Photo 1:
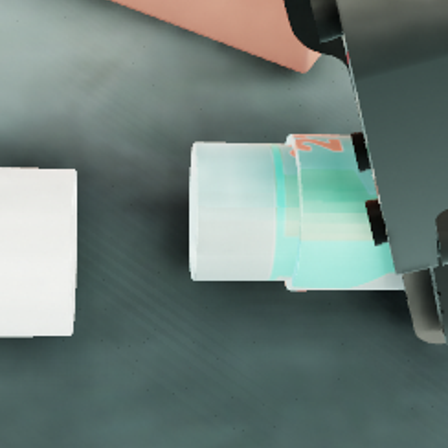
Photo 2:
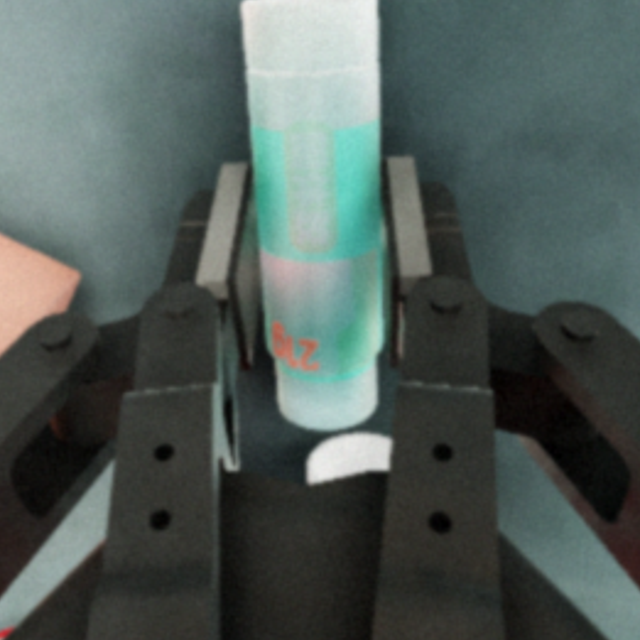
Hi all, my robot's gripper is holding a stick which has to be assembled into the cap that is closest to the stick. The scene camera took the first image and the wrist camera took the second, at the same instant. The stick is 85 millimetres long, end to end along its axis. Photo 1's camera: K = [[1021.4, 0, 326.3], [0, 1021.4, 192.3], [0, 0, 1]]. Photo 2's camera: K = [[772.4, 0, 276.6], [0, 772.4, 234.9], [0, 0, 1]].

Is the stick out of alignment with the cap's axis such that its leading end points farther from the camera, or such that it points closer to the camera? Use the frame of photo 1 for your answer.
Farther
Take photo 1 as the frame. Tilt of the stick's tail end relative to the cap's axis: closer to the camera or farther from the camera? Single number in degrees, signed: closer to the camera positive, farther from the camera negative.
2
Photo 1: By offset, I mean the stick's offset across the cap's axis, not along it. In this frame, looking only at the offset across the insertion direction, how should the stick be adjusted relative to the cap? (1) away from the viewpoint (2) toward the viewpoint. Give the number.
2
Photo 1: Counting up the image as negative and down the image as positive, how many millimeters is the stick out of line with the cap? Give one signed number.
-6.4 mm
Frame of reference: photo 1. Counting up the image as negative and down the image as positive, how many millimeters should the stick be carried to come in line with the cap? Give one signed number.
+6.4 mm
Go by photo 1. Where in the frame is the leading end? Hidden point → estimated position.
(192, 211)
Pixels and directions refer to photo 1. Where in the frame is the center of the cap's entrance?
(73, 252)
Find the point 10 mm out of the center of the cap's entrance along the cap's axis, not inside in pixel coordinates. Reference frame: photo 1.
(142, 252)
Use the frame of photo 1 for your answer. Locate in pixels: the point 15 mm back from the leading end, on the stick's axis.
(288, 212)
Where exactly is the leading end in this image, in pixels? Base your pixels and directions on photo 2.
(327, 402)
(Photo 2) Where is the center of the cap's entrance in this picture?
(360, 463)
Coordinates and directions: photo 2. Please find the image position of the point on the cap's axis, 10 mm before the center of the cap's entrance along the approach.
(358, 425)
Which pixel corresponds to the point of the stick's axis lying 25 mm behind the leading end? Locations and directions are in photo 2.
(322, 298)
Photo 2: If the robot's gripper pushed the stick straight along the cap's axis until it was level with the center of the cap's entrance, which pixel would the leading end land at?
(331, 470)
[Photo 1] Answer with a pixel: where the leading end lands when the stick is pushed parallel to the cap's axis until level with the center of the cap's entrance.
(75, 209)
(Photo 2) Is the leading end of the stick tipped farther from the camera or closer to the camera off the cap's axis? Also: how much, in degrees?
1° farther
